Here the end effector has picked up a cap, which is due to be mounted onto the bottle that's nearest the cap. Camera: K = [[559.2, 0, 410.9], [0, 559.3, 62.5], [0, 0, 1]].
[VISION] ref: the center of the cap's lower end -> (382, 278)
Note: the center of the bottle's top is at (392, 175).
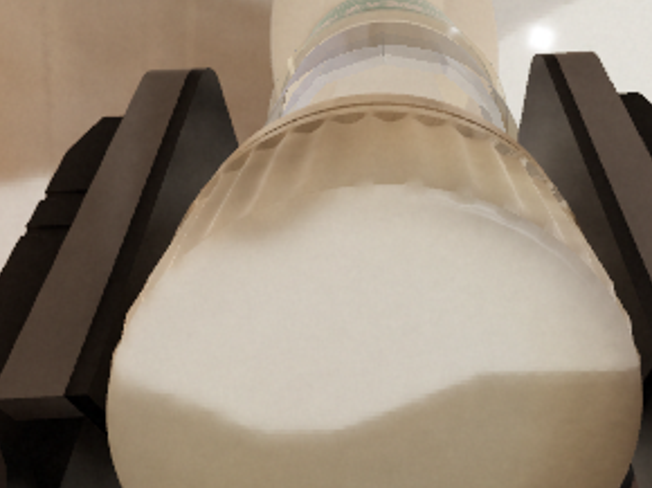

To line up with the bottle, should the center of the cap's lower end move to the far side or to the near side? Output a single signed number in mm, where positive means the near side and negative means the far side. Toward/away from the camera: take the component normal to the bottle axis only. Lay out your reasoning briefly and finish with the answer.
Leading end at (382, 278), bottle at (392, 175)
Gap along the axis ≈ 21.8 mm
Pushed straight on, it lands at (381, 185)
Its miss has a component of 9.9 px to the far side
Scale that way ≈ 6.42 px/mm
Offset = 9.9 / 6.42 = 1.5 mm
Answer: 1.5
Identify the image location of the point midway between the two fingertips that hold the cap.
(379, 141)
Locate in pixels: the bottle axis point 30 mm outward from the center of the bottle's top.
(401, 316)
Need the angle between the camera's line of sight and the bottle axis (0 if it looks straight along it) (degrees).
25°
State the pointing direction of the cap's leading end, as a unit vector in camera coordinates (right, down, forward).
[-0.05, -0.22, 0.97]
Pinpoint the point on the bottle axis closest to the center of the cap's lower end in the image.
(398, 264)
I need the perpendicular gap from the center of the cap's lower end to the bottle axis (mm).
2.3 mm
